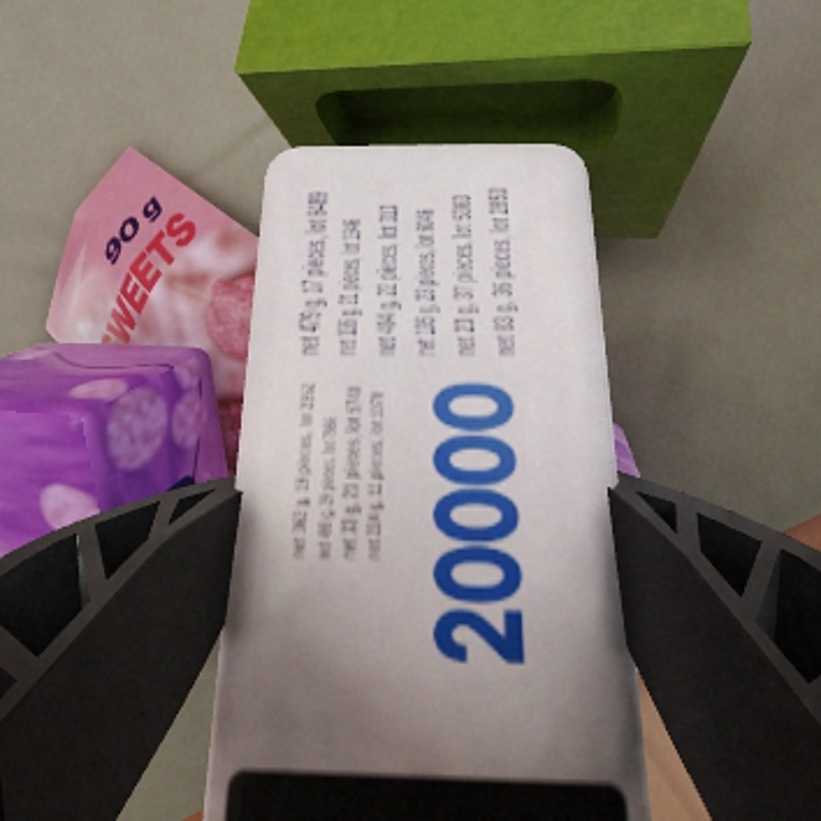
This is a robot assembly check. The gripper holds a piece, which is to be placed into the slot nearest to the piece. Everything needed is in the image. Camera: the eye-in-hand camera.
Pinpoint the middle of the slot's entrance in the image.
(463, 123)
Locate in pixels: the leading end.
(424, 162)
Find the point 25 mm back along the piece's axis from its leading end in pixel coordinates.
(424, 268)
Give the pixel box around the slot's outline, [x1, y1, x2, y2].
[316, 80, 620, 155]
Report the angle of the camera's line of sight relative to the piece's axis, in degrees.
61.3
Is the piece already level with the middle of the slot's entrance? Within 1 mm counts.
No
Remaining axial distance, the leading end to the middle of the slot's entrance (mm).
14 mm
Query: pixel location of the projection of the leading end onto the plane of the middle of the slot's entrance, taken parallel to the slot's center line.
(430, 108)
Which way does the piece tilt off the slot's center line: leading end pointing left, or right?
Left
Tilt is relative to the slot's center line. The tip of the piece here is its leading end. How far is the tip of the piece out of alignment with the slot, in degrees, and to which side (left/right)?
5.1 degrees, left
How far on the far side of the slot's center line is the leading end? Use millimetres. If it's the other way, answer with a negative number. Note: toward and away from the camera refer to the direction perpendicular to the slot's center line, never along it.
-5
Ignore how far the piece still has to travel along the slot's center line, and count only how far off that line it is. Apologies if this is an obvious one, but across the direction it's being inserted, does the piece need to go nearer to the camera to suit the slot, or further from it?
further
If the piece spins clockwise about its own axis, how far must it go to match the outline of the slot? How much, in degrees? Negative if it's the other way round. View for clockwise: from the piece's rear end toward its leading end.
-9.8
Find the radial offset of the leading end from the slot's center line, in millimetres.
10
